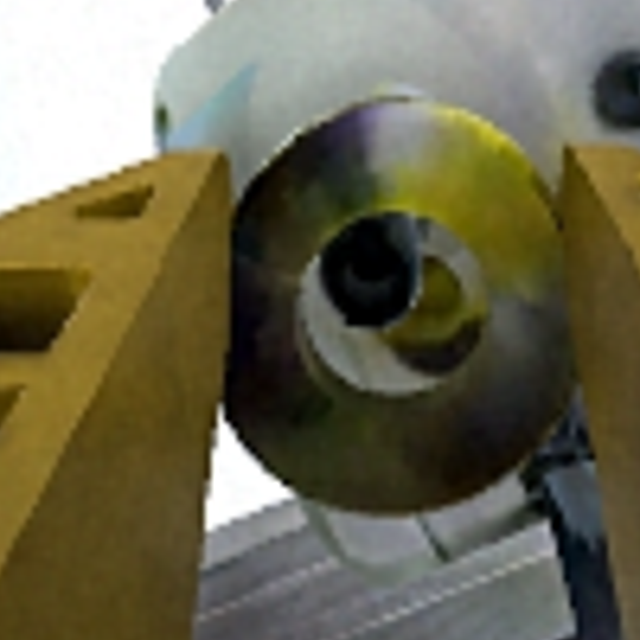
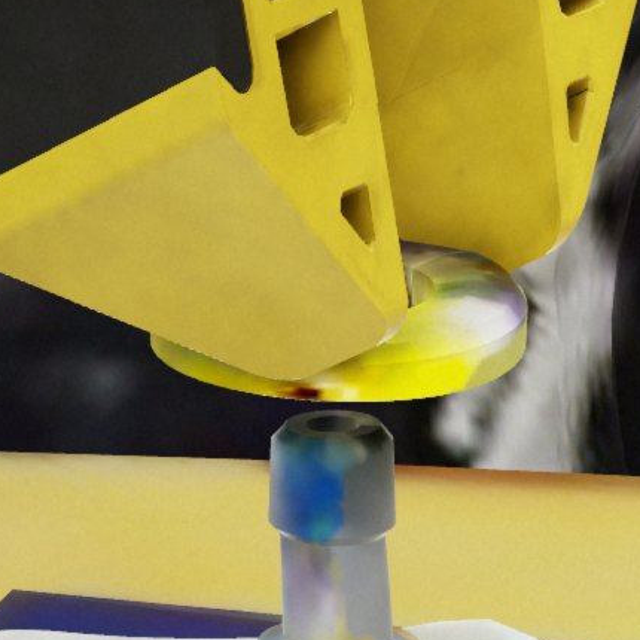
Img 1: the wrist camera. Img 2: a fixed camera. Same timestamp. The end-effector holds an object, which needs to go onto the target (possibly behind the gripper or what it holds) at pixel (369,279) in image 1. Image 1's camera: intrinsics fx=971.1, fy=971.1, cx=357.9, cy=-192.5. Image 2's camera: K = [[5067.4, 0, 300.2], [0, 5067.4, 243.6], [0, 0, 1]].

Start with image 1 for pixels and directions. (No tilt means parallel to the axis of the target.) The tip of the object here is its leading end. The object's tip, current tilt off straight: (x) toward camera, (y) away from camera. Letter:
y
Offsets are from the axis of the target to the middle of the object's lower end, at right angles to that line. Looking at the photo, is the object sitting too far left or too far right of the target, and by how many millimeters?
Too far right, 2 mm
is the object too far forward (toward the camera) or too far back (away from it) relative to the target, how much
too far forward, 3 mm
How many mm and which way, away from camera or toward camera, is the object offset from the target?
3 mm toward the camera.
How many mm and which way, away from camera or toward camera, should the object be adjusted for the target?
3 mm away from the camera.
